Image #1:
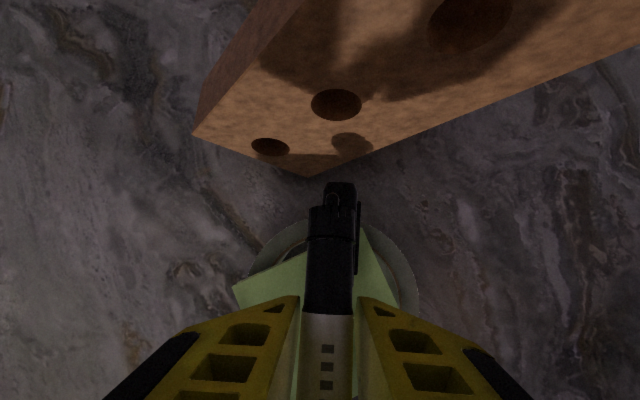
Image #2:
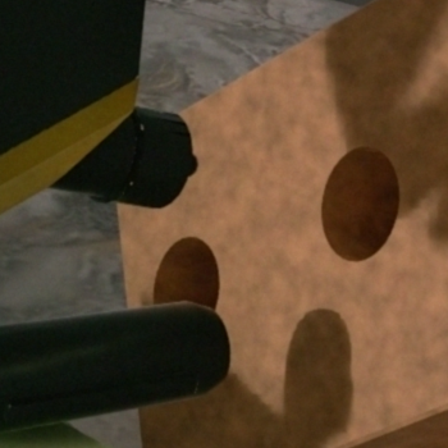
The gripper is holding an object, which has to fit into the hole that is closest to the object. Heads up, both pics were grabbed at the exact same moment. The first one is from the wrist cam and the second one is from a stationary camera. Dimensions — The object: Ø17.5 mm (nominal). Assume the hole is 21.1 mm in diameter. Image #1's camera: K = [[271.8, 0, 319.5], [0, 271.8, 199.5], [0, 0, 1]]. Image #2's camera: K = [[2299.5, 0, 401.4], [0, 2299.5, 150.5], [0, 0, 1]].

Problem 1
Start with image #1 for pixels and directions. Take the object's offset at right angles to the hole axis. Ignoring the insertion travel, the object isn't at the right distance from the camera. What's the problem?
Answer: It's too close to the camera.
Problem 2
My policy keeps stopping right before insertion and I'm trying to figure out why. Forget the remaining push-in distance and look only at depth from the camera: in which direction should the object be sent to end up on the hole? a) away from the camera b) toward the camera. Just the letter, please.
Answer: a
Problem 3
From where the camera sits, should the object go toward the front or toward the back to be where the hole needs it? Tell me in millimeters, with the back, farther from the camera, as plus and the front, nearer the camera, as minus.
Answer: +1.9 mm
